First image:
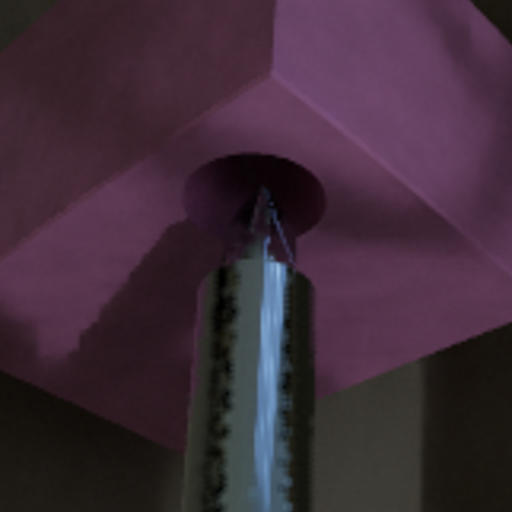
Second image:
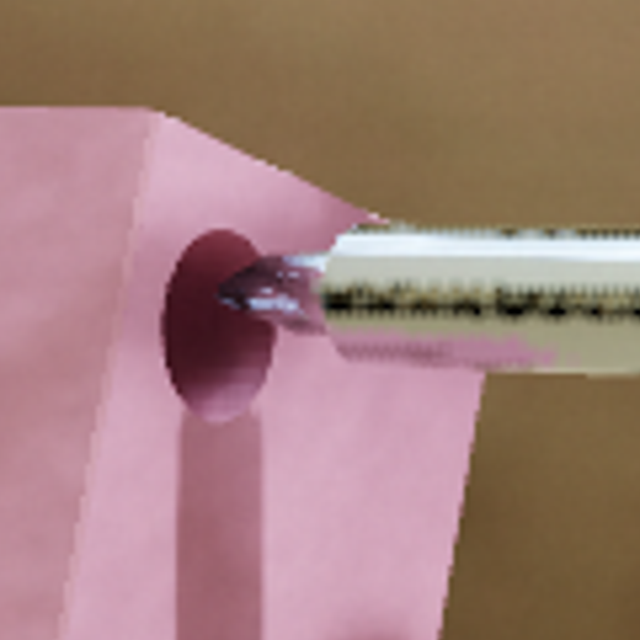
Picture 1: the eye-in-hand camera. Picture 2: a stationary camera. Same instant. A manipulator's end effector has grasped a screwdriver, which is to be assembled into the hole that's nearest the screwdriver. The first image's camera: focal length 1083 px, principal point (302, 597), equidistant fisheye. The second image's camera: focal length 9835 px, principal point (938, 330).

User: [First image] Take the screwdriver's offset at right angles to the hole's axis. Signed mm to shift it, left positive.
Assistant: 0.7 mm
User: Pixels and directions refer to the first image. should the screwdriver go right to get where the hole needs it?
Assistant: no
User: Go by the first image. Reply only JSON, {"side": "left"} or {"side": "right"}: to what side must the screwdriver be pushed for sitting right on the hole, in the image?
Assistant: {"side": "left"}
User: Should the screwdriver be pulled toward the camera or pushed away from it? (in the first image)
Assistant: pushed
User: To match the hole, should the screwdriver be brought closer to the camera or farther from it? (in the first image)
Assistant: Farther
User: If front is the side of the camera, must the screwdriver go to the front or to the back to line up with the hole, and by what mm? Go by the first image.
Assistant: To the back, 2.1 mm.
